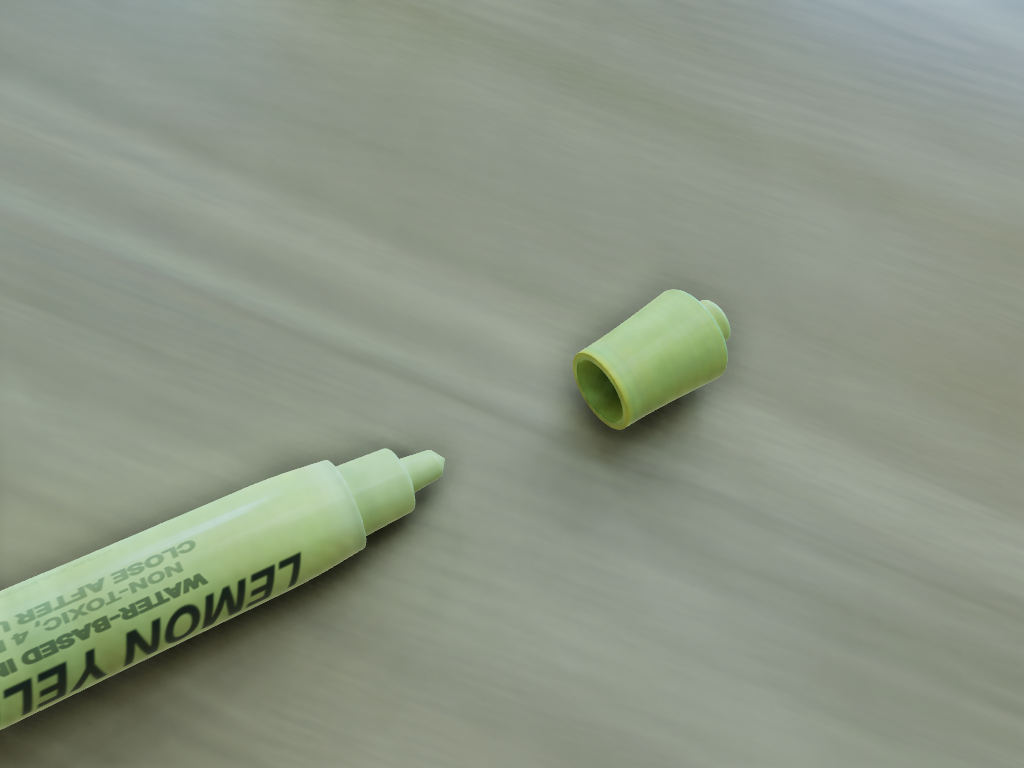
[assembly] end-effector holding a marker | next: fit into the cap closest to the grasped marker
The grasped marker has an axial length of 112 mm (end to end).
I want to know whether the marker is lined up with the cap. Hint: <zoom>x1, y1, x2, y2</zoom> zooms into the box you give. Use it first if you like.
<zoom>150, 170, 630, 650</zoom>
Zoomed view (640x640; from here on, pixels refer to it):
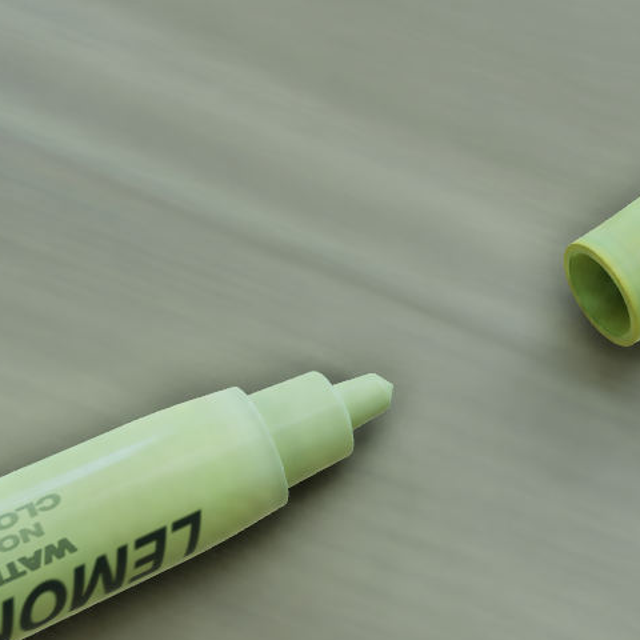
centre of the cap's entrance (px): (598, 295)
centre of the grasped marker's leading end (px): (393, 385)
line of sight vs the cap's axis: 66°
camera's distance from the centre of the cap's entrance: 16.7 cm
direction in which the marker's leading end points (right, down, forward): [0.84, -0.36, 0.42]
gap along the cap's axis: 28.7 mm
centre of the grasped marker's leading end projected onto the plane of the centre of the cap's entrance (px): (566, 279)
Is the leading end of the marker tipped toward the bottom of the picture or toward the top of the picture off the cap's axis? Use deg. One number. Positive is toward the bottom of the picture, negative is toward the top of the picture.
7
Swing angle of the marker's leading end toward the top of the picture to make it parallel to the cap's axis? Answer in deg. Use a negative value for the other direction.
7
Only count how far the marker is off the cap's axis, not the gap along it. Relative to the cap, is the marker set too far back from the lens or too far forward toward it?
Too far back from the lens, 6.5 mm.
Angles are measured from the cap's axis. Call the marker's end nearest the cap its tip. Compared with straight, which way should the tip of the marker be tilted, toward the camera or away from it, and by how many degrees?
Toward the camera, 6°
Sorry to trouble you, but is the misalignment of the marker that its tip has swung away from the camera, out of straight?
Yes
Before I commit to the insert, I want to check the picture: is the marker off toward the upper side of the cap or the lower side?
It's off toward the upper side in the picture.
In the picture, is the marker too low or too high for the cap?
It's too high in the picture.
